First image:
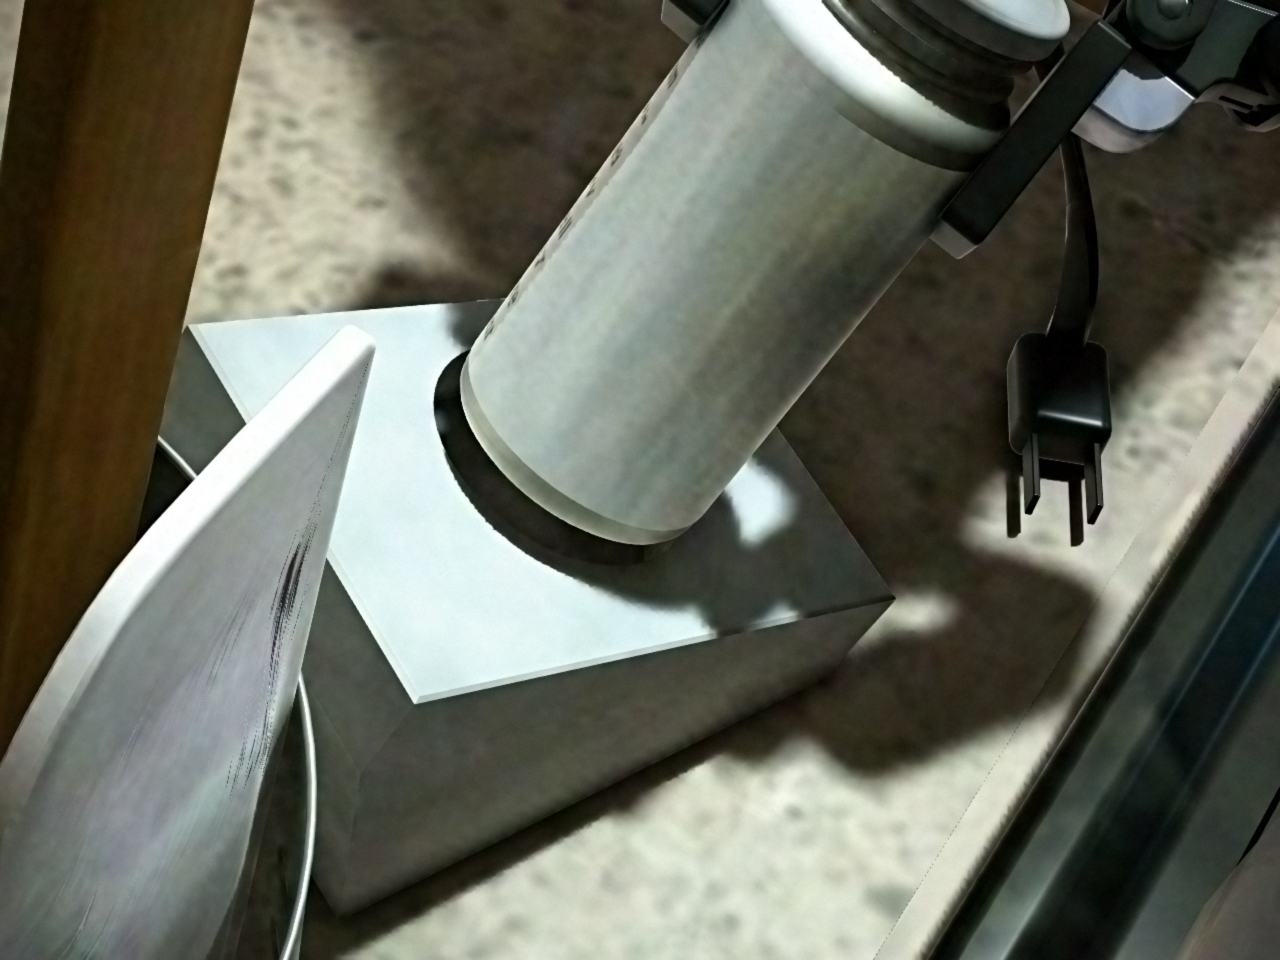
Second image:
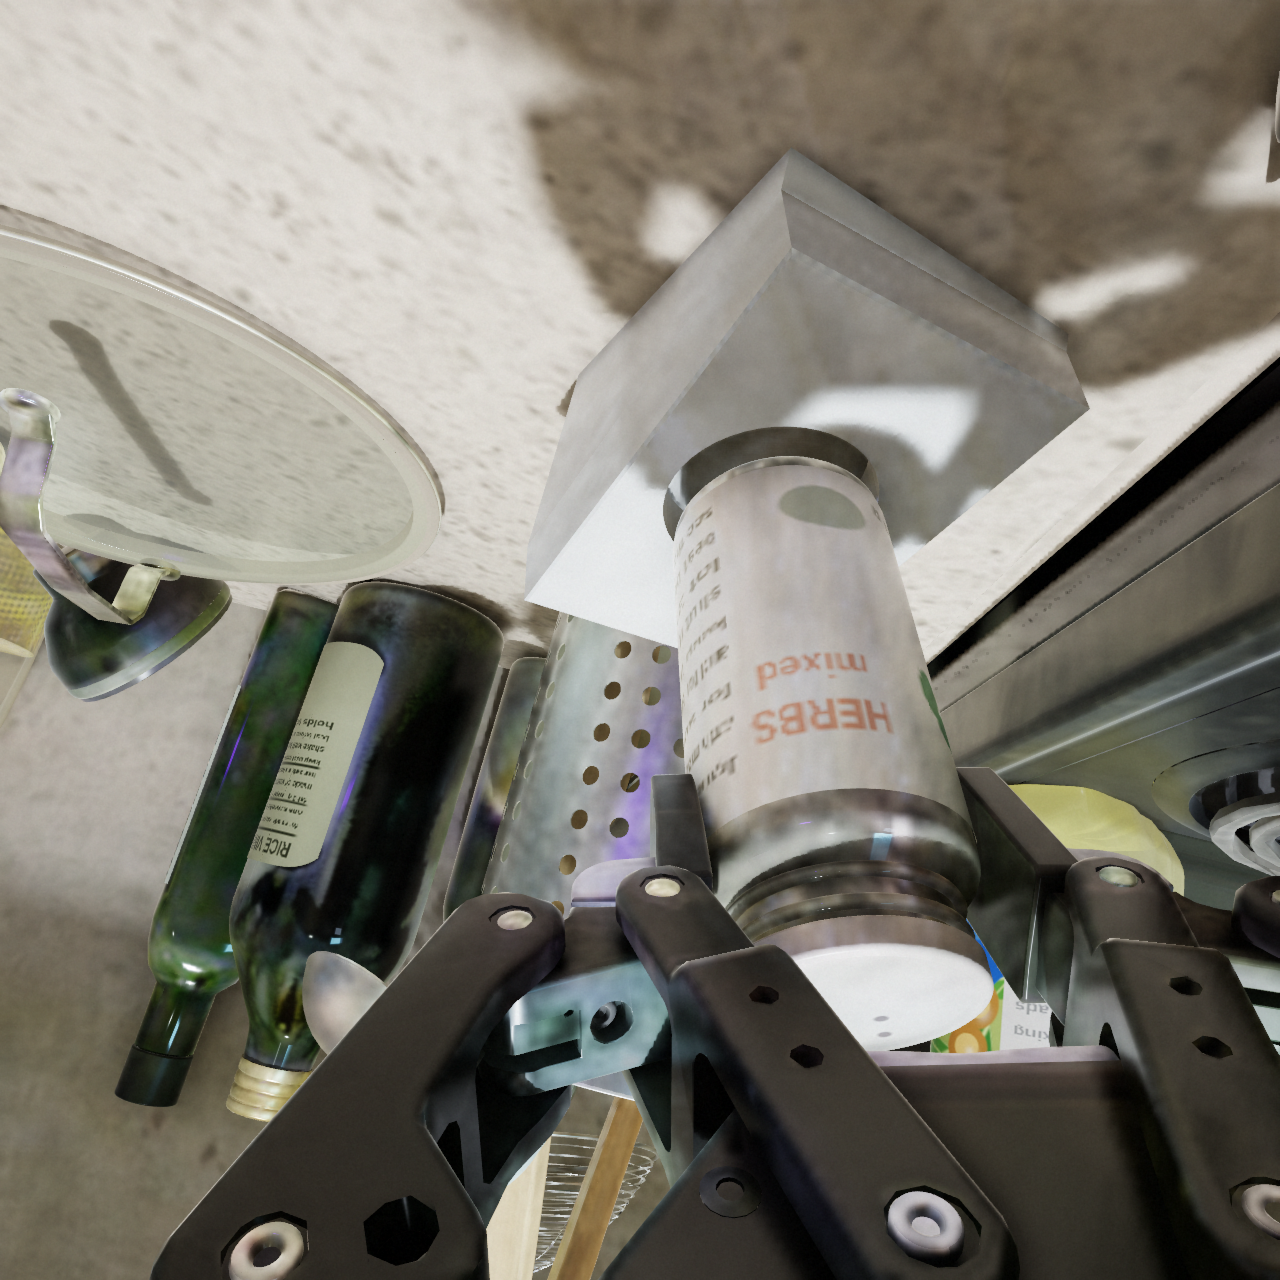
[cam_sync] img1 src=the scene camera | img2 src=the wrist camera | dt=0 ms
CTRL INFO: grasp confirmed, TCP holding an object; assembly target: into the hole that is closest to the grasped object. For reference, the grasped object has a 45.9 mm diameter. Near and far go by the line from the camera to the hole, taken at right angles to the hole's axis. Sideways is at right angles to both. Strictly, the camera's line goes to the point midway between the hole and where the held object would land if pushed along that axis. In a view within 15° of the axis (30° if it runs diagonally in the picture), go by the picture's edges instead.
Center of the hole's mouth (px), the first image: (561,451)
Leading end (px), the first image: (571,451)
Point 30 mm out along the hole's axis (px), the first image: (654,330)
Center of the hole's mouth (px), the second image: (770,507)
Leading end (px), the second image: (776,532)
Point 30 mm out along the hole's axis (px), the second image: (784,617)
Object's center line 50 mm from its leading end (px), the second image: (806,711)
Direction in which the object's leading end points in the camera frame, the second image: [-0.02, -0.74, 0.67]
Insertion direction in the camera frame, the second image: [-0.02, -0.82, 0.58]
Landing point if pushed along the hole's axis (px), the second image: (774,518)
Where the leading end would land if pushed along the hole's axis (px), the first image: (559,467)

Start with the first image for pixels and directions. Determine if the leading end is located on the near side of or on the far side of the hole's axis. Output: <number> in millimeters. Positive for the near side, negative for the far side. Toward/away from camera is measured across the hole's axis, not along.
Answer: 3.6

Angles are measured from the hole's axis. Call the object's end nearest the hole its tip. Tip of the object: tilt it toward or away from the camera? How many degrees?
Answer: Away, 7°

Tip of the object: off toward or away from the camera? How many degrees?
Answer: Toward, 7°
